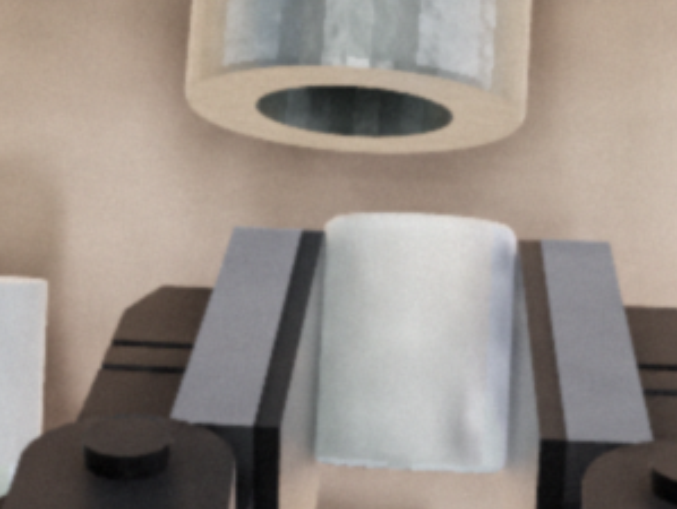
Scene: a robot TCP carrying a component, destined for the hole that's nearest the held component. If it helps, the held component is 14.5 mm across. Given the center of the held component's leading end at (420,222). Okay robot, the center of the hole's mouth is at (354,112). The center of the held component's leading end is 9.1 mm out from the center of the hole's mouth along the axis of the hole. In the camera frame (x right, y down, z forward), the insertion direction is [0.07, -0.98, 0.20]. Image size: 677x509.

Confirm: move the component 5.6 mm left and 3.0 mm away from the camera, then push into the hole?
Not yet. Swing the component's tail end 6° towards the camera, pivoting on its leading end. Then make that move, and slide it straight in.
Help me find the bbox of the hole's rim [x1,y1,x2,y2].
[255, 85, 453, 137]
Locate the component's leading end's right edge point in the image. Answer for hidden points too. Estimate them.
(516,227)
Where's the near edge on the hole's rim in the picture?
(354,85)
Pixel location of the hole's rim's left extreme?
(255,106)
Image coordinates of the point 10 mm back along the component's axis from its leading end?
(414,353)
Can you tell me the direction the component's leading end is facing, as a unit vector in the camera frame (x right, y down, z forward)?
[0.05, -0.99, 0.09]
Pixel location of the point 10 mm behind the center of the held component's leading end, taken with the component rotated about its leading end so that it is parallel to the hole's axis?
(412,352)
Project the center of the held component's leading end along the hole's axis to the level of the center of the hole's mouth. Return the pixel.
(427,106)
